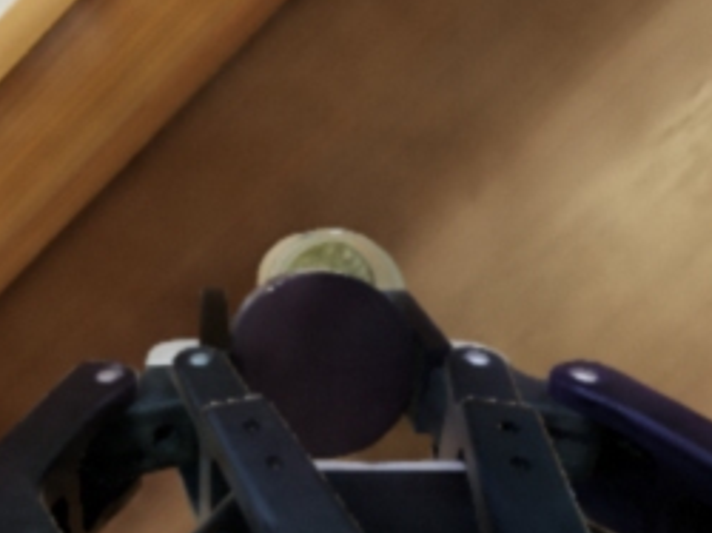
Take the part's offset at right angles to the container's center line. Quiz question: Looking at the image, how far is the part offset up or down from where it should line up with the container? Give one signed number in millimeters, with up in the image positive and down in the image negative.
-12.0 mm
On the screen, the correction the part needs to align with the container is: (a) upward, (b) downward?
(a) upward
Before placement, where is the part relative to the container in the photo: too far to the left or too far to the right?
It's too far to the left.
